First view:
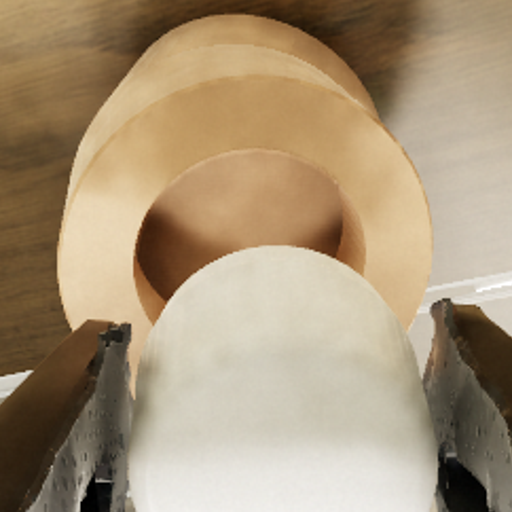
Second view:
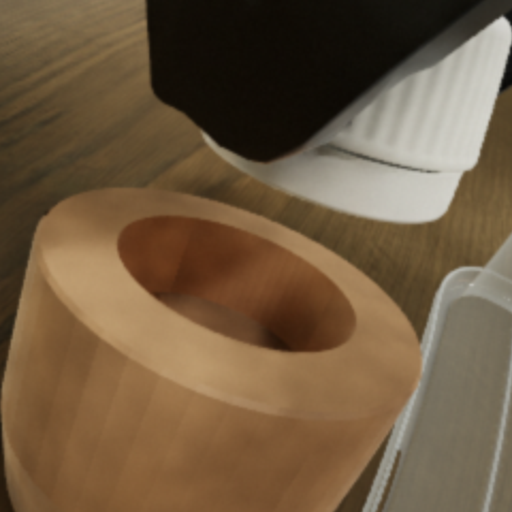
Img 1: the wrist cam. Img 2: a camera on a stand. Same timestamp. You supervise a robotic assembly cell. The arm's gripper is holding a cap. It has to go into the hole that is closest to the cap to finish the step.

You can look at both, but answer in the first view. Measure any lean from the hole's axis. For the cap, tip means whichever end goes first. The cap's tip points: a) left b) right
b

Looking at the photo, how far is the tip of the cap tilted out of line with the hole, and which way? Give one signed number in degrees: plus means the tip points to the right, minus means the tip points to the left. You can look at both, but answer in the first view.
7°

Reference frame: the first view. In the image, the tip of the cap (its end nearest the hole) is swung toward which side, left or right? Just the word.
right

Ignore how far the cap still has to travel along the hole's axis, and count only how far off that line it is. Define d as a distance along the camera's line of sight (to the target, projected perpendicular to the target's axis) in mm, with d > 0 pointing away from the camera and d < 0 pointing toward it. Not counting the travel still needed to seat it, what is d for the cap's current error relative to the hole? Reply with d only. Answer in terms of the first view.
5

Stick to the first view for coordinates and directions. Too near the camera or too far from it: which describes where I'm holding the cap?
Too far from it.

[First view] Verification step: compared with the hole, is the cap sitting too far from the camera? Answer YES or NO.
YES
